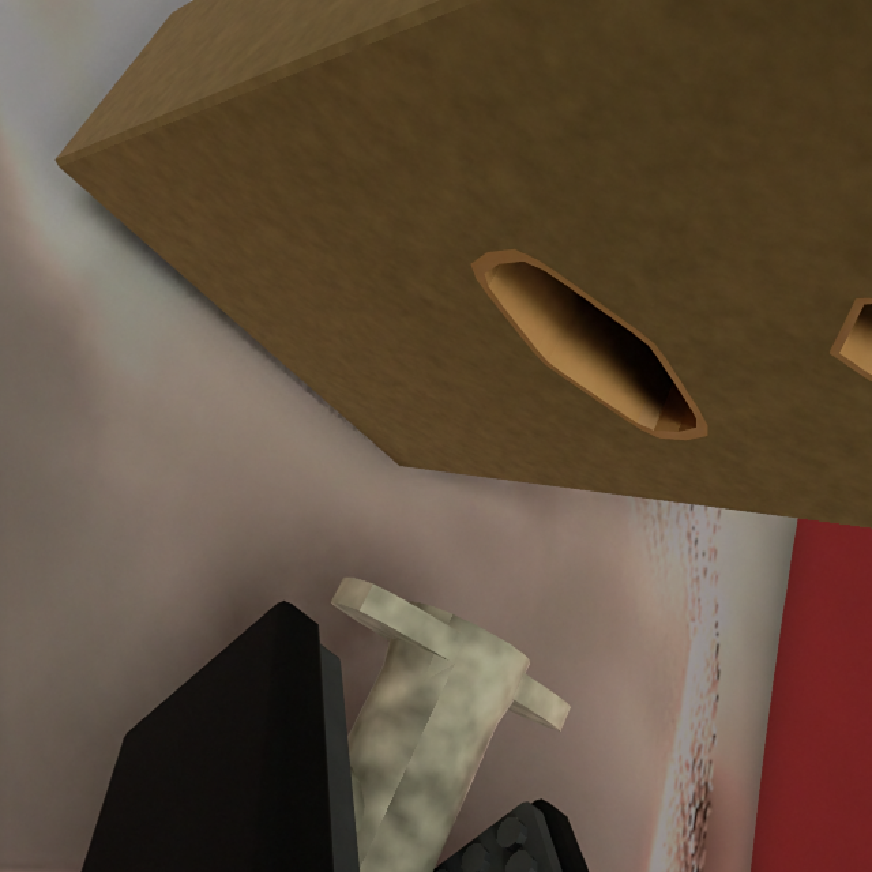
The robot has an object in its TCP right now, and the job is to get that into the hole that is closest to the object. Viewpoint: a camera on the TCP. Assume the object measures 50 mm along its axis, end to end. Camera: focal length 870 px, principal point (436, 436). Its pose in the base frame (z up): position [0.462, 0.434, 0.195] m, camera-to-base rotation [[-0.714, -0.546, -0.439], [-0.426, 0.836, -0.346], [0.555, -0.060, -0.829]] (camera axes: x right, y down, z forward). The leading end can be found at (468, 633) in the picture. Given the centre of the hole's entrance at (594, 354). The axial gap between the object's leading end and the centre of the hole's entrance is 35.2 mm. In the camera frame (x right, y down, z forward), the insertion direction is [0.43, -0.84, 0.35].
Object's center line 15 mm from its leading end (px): (408, 761)
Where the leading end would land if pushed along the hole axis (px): (583, 378)
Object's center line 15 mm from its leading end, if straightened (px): (409, 761)
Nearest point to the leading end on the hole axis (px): (473, 623)
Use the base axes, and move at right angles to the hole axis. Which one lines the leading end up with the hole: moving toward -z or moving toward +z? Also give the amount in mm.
+z, 5.7 mm
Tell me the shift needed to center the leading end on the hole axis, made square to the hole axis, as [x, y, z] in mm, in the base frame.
[4.0, 0.0, 5.7]
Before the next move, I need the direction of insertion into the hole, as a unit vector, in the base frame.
[0.00, -1.00, 0.00]
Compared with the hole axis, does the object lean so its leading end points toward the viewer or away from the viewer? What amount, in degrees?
Toward, 1.5 degrees
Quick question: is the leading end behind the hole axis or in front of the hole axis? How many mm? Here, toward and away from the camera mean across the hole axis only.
Behind, 6.9 mm
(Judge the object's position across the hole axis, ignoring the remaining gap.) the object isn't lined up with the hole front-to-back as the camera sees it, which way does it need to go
forward, toward the camera
